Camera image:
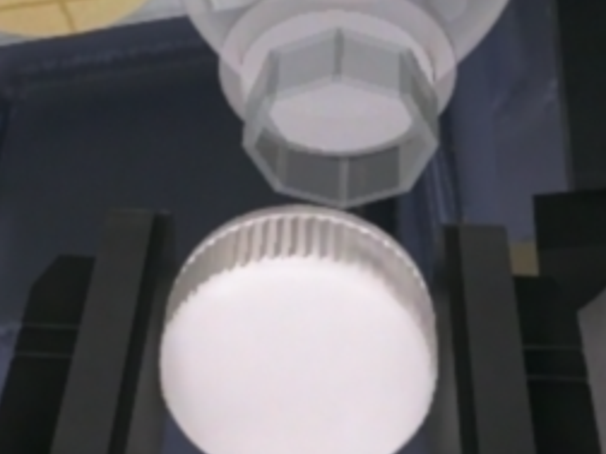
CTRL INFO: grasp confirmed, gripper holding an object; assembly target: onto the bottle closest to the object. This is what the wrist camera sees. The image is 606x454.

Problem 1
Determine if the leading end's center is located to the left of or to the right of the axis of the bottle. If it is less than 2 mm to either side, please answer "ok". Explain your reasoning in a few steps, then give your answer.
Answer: Leading end at (300, 318), bottle at (340, 144)
Gap along the axis ≈ 28.7 mm
Pushed straight on, it lands at (311, 132)
Its miss has a component of 29.5 px to the left
Scale that way ≈ 8.02 px/mm
Offset = 29.5 / 8.02 = 3.7 mm
So: Left

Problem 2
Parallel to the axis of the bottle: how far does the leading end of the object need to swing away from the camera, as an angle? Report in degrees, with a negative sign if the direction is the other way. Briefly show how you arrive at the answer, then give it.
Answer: If it were straight, the object would be seen about 54° from end-on
It's seen about 33° from end-on
Its rear end leans 54 - 33 = 21° nearer to the camera, so its leading end points further from the camera
So: -21

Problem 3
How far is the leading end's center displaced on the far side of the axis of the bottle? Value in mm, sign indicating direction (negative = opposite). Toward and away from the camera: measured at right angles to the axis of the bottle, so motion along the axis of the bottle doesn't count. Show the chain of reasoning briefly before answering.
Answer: Leading end at (300, 318), bottle at (340, 144)
Gap along the axis ≈ 28.7 mm
Pushed straight on, it lands at (311, 132)
Its miss has a component of 10.2 px nearer to the camera
Scale that way ≈ 5.56 px/mm
Offset = 10.2 / 5.56 = 1.8 mm
So: -1.8
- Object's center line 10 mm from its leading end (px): (297, 369)
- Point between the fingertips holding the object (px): (301, 316)
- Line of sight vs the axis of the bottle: 46 degrees
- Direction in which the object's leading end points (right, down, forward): [0.06, -0.51, 0.86]
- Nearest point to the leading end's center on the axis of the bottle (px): (332, 330)
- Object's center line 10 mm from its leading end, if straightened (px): (296, 393)
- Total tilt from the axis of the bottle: 21 degrees
